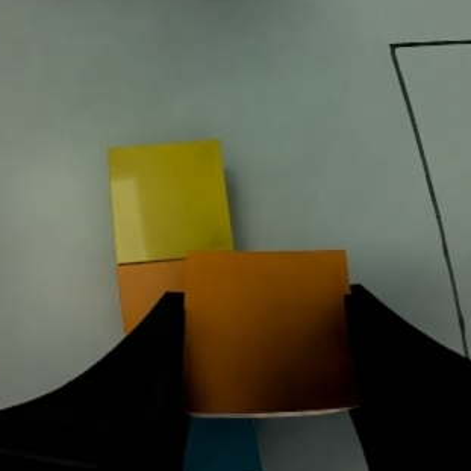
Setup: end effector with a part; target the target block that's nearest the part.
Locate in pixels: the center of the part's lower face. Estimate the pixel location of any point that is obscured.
[260, 355]

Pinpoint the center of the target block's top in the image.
[183, 319]

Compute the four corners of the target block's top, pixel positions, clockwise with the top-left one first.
[115, 264], [235, 252], [253, 369], [132, 384]

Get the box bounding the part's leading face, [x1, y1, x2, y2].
[195, 295, 328, 417]

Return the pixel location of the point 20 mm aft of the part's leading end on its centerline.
[264, 344]

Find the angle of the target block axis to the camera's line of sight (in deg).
5.2

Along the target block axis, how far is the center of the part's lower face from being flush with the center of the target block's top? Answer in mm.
Can't tell exactly from nearly end-on: about 0 to 16 mm. A side view would help.

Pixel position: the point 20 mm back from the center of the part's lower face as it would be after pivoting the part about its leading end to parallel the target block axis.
[273, 367]

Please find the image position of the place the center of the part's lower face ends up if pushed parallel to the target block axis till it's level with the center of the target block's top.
[255, 351]

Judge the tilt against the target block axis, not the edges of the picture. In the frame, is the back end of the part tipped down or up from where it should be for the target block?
up

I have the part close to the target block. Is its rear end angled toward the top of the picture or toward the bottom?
Top

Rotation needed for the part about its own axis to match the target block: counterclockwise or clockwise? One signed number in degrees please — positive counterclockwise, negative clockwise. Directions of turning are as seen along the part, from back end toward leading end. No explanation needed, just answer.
+9.4

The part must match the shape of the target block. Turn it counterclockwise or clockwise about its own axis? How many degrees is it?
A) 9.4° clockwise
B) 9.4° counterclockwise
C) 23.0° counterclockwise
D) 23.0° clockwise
B

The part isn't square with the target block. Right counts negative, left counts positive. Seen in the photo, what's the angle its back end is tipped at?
6.5°

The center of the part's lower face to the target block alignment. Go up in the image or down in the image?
up

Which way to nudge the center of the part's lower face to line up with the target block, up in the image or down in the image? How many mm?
10.5 mm up

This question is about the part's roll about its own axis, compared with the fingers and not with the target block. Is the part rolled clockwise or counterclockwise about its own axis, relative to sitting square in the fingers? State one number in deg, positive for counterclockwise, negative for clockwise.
-0.5

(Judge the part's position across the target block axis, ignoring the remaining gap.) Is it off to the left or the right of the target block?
right

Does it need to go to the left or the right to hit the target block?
left
